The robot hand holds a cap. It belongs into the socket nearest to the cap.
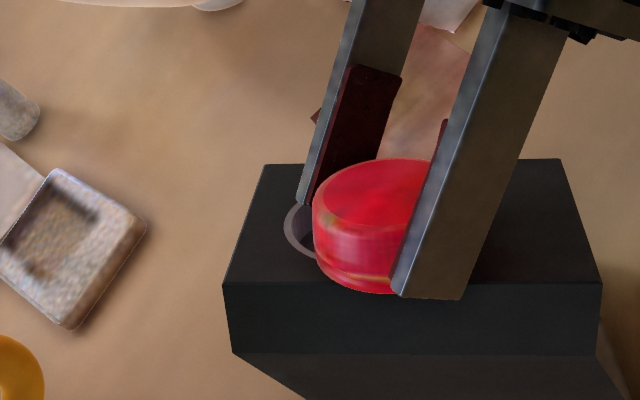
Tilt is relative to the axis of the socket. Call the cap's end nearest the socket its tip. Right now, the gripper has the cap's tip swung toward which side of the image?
Right
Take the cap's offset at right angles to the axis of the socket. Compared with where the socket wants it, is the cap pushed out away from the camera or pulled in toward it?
Pulled in
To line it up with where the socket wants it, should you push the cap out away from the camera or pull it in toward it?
Push out
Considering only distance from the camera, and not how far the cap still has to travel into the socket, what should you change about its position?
Move it farther from the camera
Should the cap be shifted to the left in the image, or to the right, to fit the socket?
It should be shifted to the left.
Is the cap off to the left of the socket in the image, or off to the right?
It's off to the right.
